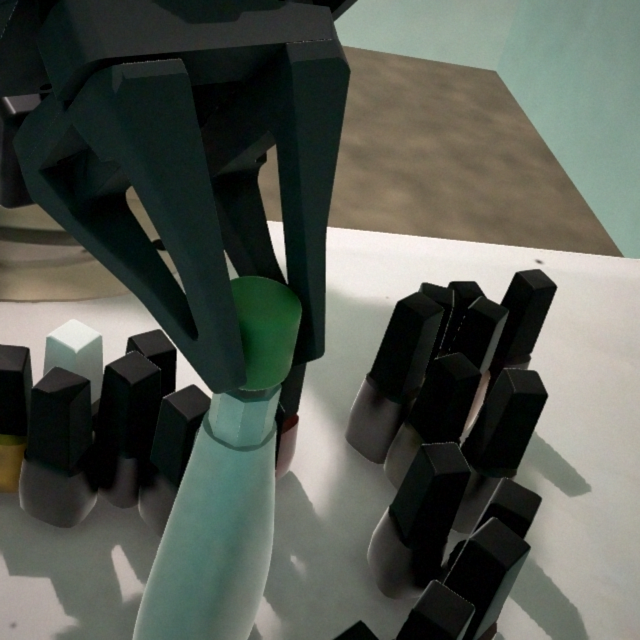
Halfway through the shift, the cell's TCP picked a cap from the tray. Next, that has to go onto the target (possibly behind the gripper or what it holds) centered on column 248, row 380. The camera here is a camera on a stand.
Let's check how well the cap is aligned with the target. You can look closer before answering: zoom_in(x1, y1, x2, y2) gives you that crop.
zoom_in(160, 250, 340, 430)
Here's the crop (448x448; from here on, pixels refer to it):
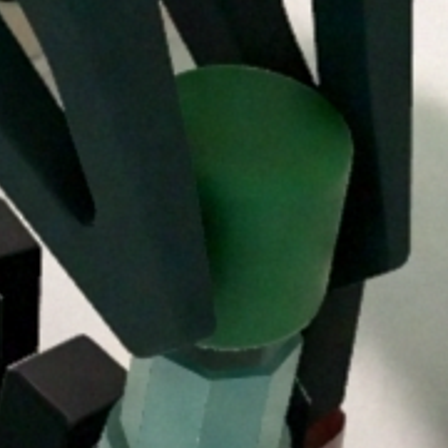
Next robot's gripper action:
Shift the cap 1.1 mm right and 1.5 mm towards the camera. Then push it straight on.
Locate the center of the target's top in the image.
[220, 324]
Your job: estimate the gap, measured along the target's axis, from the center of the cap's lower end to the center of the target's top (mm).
4.0 mm
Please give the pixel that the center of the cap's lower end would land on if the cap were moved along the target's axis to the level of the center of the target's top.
[212, 313]
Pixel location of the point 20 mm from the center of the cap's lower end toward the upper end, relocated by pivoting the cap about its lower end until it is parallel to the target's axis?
[246, 140]
